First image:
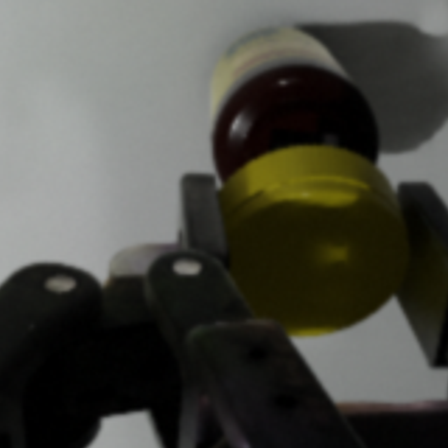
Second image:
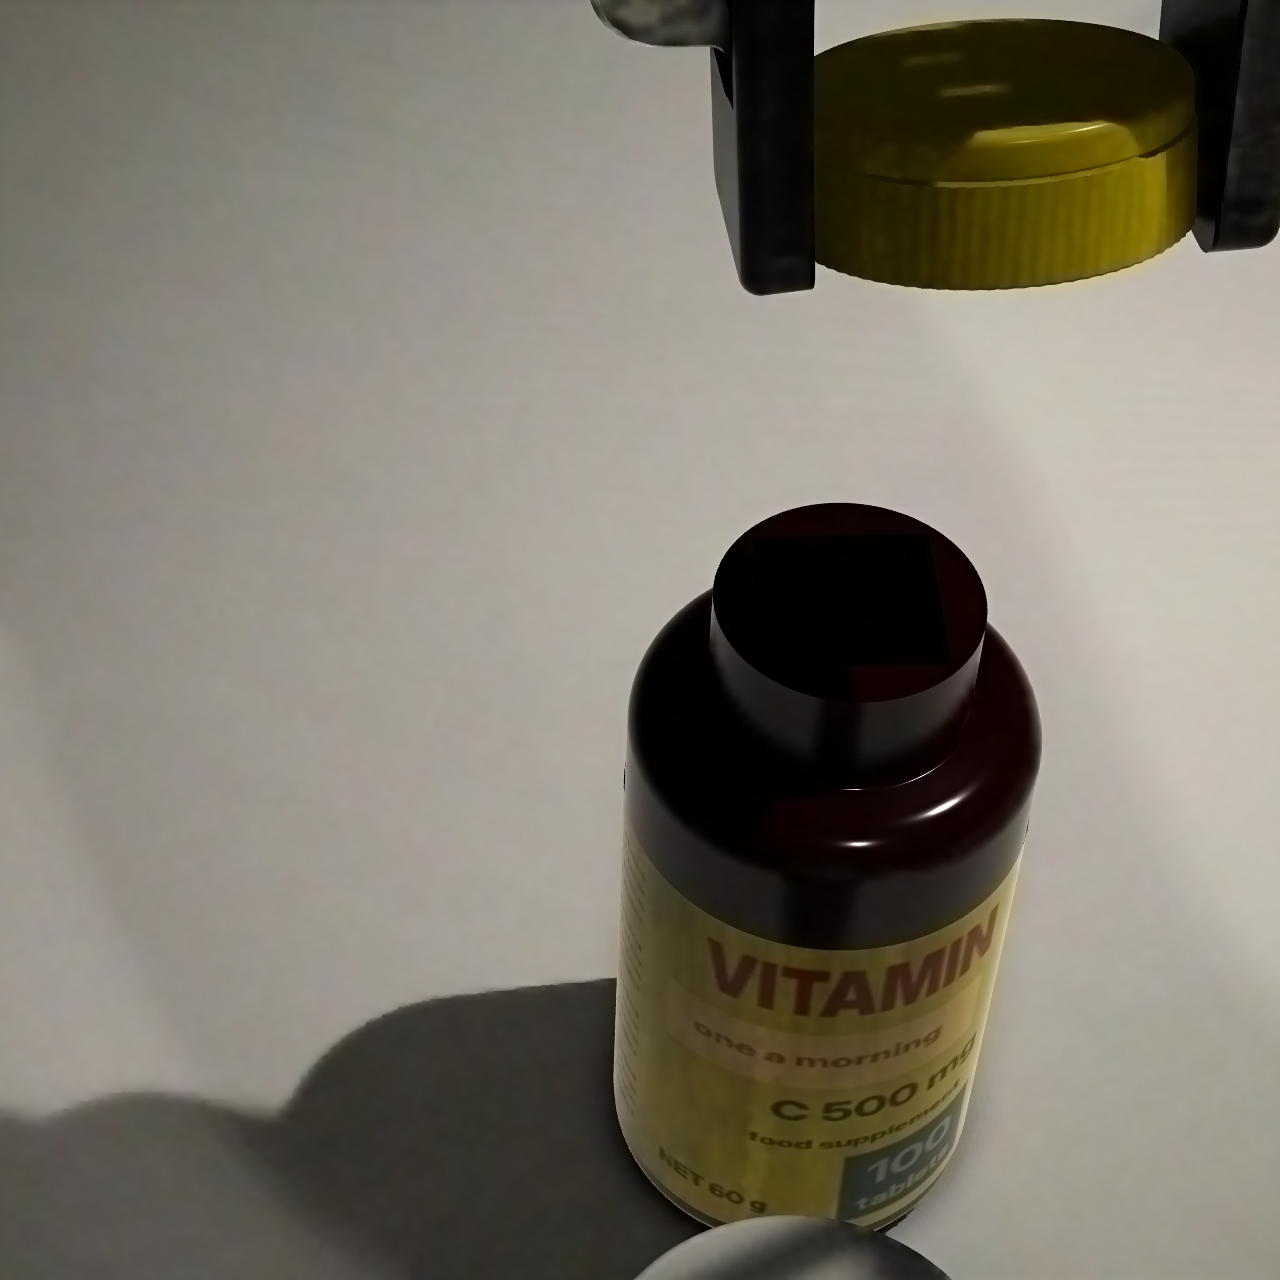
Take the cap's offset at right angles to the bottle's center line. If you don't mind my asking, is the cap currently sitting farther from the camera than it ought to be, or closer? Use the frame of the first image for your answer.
closer

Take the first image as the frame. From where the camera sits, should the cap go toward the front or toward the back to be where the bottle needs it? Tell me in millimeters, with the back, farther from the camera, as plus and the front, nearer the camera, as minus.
+8.9 mm

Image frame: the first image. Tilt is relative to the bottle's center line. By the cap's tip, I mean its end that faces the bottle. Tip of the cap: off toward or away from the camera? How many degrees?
Toward, 19°

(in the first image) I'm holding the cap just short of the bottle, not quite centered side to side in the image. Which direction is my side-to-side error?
Leftward.

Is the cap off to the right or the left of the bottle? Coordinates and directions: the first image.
It's off to the left.

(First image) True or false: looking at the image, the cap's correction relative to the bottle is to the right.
True
